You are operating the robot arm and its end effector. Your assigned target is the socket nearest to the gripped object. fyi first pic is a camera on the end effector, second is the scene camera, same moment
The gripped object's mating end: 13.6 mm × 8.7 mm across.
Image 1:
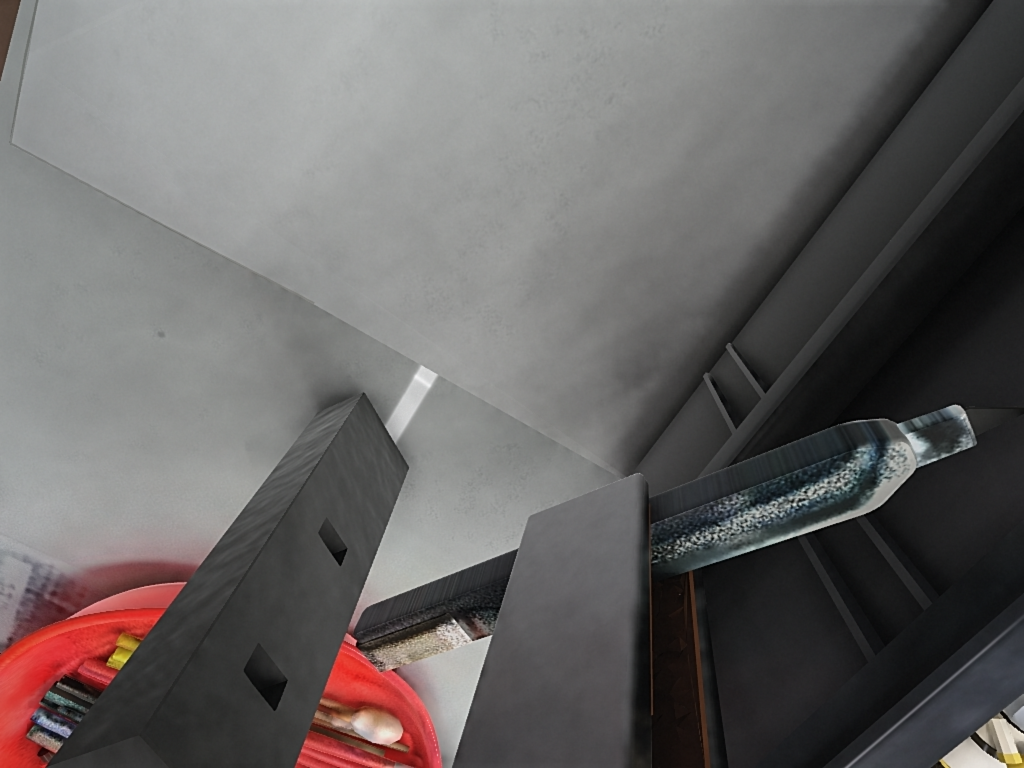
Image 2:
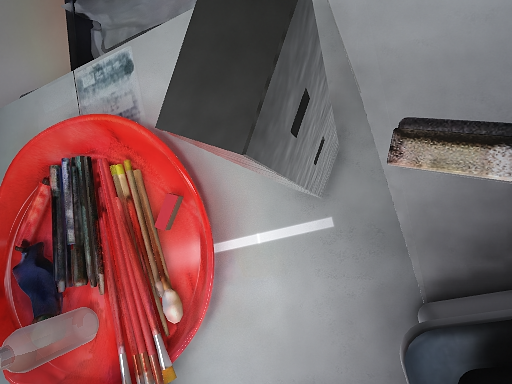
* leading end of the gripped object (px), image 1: x=368, y=643
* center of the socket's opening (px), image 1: x=266, y=676
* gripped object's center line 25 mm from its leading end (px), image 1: x=449, y=614
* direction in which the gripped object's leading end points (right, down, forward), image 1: [-0.83, 0.42, 0.37]
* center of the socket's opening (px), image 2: x=300, y=114
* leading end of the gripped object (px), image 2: x=391, y=143
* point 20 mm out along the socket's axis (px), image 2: x=363, y=129
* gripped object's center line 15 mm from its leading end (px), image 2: x=452, y=149
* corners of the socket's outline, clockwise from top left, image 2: x=305, y=86, x=310, y=98, x=295, y=139, x=290, y=131
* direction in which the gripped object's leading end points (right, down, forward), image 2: [-0.87, -0.19, 0.46]
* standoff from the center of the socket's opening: 28.6 mm
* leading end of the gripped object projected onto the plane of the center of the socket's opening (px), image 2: x=299, y=120
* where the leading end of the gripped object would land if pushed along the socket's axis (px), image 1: x=272, y=676
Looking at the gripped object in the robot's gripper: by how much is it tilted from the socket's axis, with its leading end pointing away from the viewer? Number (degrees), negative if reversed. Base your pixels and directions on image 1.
11
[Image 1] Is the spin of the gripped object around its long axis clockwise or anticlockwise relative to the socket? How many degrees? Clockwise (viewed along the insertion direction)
2° anticlockwise
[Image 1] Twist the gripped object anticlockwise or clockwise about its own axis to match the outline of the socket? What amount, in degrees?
2° clockwise
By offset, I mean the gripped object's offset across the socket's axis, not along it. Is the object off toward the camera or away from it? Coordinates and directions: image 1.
away
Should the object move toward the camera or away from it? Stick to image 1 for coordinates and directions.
toward
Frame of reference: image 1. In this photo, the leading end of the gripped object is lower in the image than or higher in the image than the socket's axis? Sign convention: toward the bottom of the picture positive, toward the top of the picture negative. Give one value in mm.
0.5
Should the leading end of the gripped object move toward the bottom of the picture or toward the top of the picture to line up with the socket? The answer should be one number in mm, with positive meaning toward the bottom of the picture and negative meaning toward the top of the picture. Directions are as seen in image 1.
-0.5
